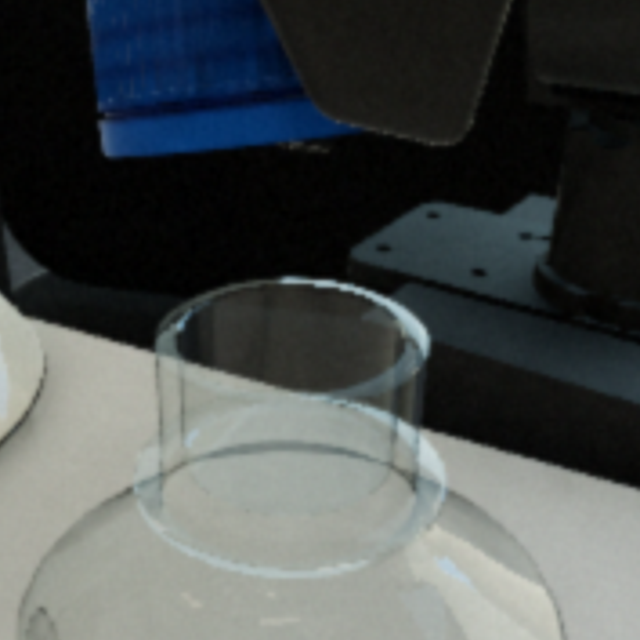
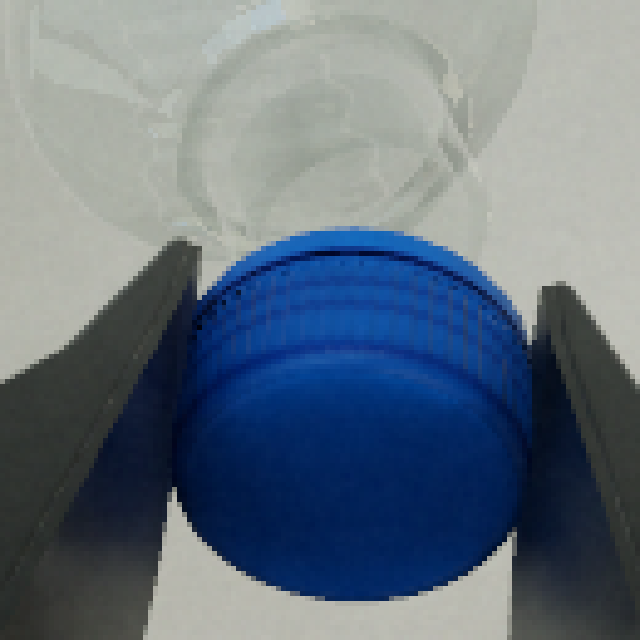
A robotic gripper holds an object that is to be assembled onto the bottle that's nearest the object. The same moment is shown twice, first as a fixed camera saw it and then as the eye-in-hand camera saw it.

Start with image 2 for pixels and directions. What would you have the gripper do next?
Swing the object's back end 16 degrees right and 6 degrees to the far side, pivoting on its leading end. Move the object 0.005 m right and 0.002 m to the far side. Then push it straight on.

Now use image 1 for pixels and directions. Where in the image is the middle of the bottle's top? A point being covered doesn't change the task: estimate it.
(289, 334)

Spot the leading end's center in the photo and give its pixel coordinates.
(274, 135)

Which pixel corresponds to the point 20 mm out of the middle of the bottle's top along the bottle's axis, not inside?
(292, 132)

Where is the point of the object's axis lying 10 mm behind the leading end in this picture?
(264, 21)

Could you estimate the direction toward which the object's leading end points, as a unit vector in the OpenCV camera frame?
[0.11, 0.95, 0.28]

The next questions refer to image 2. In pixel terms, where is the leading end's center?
(357, 364)

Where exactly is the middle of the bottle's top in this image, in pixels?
(365, 239)

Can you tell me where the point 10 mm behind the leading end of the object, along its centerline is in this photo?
(352, 440)

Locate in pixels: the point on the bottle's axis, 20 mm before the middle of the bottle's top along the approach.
(421, 371)

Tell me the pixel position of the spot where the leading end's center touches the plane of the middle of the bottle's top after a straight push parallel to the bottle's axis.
(311, 245)

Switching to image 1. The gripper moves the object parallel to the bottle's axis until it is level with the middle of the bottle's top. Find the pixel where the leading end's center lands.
(272, 309)
